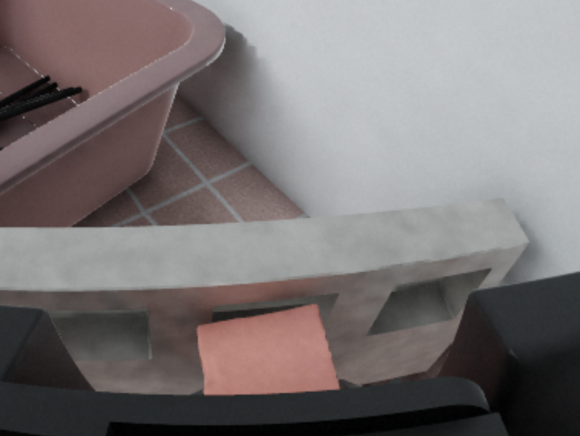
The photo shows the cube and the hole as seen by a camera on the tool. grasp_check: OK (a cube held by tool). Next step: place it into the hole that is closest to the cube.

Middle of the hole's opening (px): (270, 327)
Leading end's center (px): (262, 338)
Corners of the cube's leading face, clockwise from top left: (195, 323), (317, 301), (319, 349), (215, 369)
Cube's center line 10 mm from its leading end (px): (267, 368)
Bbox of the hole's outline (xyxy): [208, 292, 339, 355]
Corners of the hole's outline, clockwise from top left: (213, 305), (339, 292), (316, 343), (208, 355)
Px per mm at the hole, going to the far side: 1.4
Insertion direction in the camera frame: [-0.19, -0.61, 0.77]
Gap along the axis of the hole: 3.3 mm
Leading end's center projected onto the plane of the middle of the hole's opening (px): (260, 329)
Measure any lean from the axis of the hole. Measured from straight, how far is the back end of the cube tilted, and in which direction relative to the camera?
3°, toward the camera
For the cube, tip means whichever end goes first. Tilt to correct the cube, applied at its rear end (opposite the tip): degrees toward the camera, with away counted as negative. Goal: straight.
-3°
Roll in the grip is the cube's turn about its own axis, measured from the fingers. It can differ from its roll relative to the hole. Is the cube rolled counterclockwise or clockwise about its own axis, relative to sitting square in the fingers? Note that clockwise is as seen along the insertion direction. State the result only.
Counterclockwise
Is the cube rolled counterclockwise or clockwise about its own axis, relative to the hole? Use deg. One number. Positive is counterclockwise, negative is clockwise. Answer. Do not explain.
13
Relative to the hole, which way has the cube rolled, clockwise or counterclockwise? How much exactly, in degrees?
13° counterclockwise
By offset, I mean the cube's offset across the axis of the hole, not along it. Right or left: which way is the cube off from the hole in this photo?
It's off to the left.
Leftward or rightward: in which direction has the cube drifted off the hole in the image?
Leftward
